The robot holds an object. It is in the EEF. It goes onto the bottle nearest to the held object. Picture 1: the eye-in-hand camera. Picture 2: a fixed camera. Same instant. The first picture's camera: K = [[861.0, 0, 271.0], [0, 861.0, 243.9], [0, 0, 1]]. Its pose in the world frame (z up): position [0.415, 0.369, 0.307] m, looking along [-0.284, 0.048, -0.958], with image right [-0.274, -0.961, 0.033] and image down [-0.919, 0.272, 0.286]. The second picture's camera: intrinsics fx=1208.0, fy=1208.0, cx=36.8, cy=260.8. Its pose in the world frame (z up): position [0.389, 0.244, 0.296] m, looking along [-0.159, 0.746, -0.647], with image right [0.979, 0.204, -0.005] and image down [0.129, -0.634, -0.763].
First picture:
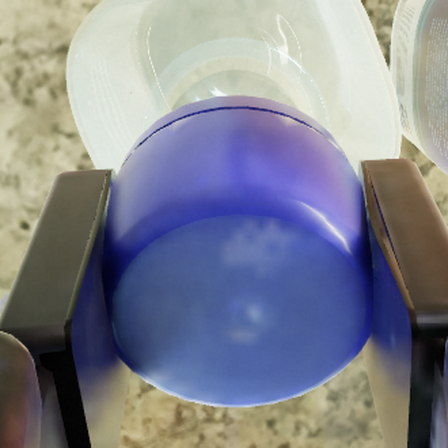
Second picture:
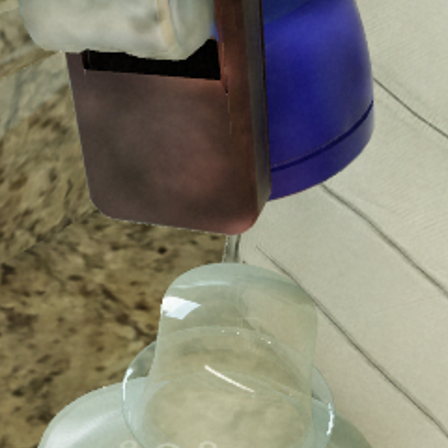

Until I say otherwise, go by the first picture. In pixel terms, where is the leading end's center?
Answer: (236, 197)

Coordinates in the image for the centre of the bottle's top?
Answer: (235, 155)

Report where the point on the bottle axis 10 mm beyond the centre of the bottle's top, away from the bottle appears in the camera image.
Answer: (234, 168)

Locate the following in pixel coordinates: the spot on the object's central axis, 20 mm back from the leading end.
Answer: (239, 306)

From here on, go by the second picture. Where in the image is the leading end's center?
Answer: (264, 148)

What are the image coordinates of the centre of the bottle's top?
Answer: (238, 313)

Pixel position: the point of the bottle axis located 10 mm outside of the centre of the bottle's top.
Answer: (246, 261)

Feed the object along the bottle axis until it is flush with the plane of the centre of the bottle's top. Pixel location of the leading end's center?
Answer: (241, 315)

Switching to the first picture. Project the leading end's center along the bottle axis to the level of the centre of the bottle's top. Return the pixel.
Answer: (237, 152)

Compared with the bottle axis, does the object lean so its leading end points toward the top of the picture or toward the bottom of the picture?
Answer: up

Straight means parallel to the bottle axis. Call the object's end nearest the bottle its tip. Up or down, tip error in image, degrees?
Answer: Up 20°

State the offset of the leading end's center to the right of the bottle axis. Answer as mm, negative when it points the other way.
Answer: 0

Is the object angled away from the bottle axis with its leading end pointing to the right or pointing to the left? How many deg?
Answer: left, 1°

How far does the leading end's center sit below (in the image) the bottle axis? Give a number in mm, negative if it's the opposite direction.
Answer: 0

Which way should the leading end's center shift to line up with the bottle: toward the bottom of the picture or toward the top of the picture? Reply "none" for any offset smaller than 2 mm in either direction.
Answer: none

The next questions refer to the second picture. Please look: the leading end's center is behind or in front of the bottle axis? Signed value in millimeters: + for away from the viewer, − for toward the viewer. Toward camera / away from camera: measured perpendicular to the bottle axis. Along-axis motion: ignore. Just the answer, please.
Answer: 0

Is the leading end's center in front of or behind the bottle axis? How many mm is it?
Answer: 0 mm
